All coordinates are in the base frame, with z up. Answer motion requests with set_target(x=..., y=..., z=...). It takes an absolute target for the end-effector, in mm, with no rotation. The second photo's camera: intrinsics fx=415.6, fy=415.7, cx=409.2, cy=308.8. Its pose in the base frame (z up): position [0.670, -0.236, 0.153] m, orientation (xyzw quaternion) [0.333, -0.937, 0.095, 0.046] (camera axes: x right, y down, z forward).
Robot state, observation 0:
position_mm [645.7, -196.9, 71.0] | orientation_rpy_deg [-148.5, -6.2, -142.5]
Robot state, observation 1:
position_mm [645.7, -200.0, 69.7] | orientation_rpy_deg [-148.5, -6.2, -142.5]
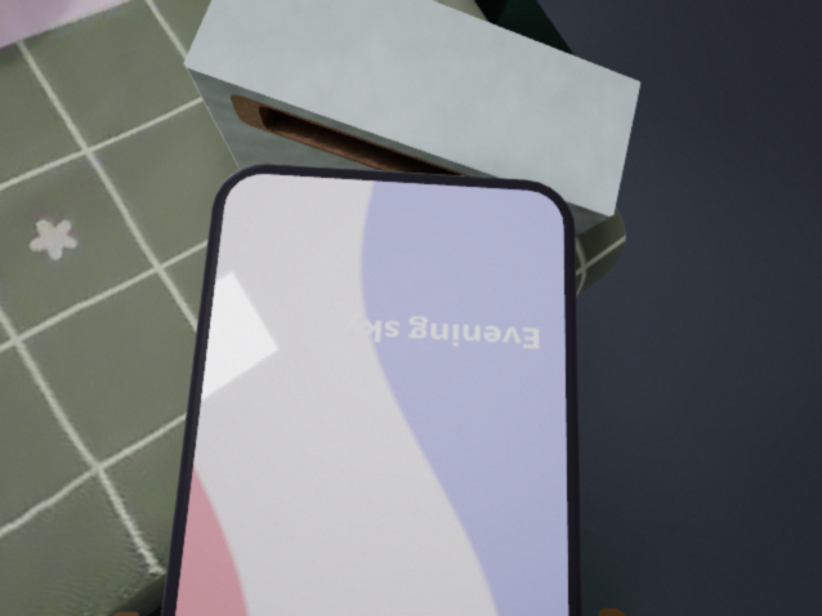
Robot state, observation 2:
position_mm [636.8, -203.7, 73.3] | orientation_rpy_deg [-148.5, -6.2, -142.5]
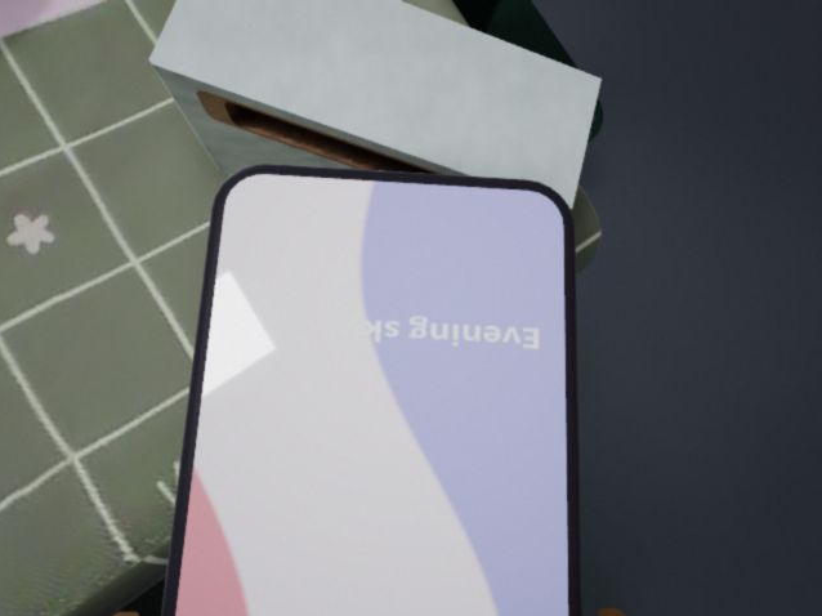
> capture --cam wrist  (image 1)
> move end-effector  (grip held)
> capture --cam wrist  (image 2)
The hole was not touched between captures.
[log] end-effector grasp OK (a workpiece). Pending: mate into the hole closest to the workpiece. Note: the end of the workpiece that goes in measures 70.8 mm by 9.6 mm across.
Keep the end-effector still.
set_target(x=636.8, y=-203.7, z=73.3)

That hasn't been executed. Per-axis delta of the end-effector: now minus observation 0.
[-8.9, -6.8, 2.3]
